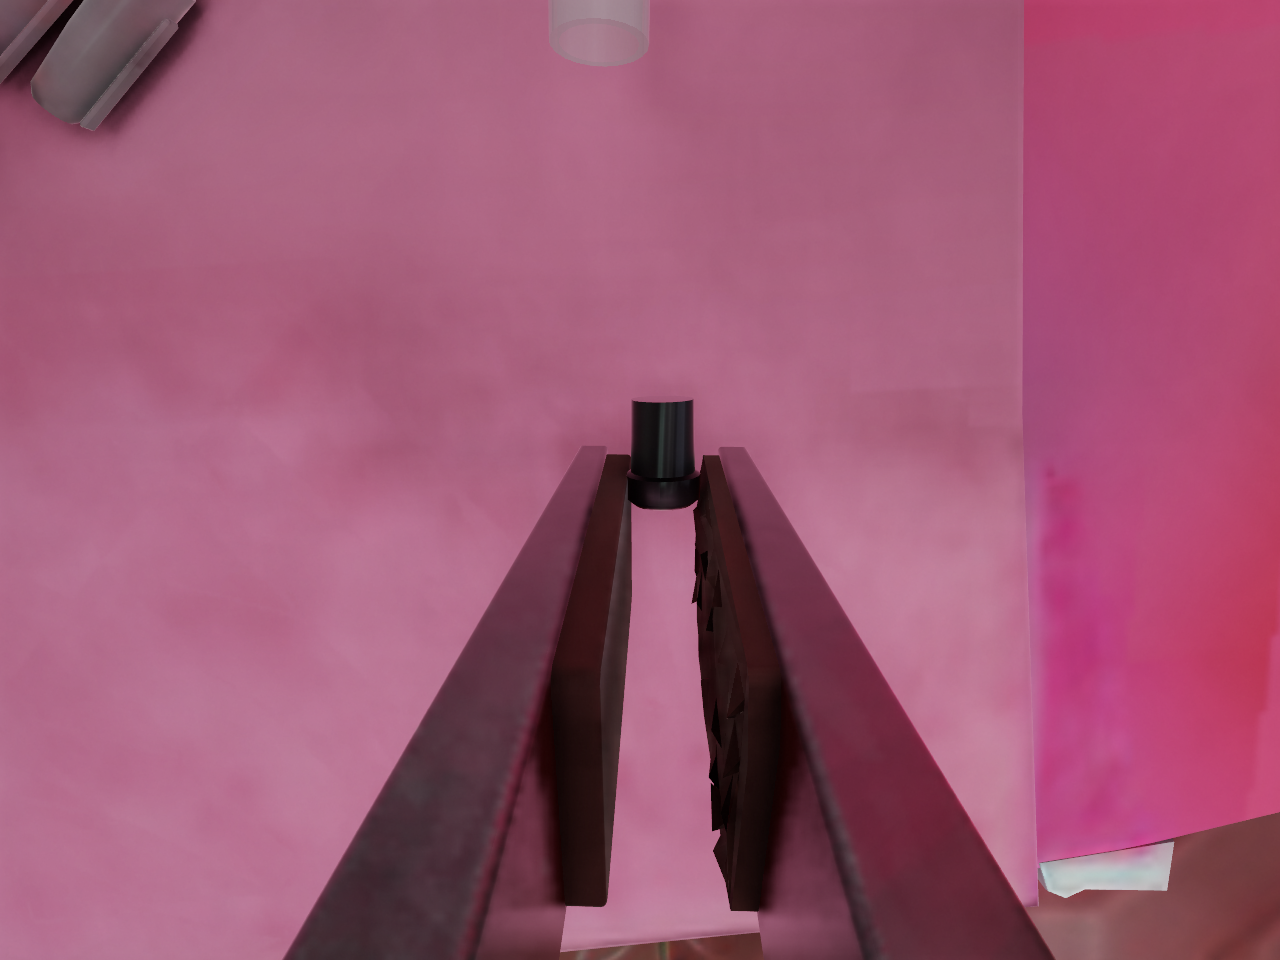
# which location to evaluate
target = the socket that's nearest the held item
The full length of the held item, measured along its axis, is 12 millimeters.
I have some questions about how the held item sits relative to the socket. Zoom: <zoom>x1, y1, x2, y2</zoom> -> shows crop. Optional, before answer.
<zoom>370, 0, 1080, 710</zoom>
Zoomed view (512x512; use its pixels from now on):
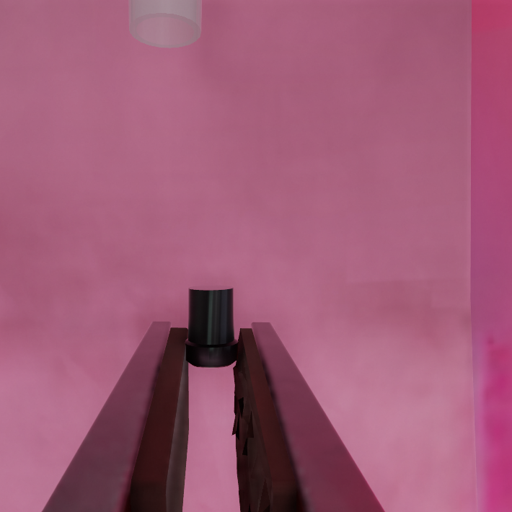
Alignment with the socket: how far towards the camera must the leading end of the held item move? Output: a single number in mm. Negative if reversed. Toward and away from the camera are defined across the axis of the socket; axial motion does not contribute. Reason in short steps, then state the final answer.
Leading end at (210, 287), socket at (165, 31)
Gap along the axis ≈ 33.9 mm
Pushed straight in, it lands at (217, 39)
Its miss has a component of 6.7 px farther from the camera
Scale that way ≈ 3.51 px/mm
Offset = 6.7 / 3.51 = 1.9 mm
Final answer: +1.9
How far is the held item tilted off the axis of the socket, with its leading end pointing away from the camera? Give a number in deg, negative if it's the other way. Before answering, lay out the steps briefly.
If it were straight, the held item would be seen about 95° from end-on
It's seen about 96° from end-on
Its back end leans 96 - 95 = 1° farther from the camera, so its leading end points closer to the camera
Final answer: -1
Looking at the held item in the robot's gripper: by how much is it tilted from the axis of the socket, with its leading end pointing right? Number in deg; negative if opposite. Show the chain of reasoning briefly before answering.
Leading end at (210, 287)
10 mm back along its center line: (211, 350)
If it were straight, that would be at (209, 350)
The difference has a component of 2.2 px right
At about 6.25 px/mm, that's 2.2 / 6.25 = 0.4 mm
Its back end leans asin(0.4 / 10) = 2° that way, so its leading end points left
Final answer: -2
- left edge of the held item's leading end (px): (187, 288)
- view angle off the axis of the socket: 67°
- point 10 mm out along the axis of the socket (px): (164, 114)
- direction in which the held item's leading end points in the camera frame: [-0.02, -0.97, -0.24]
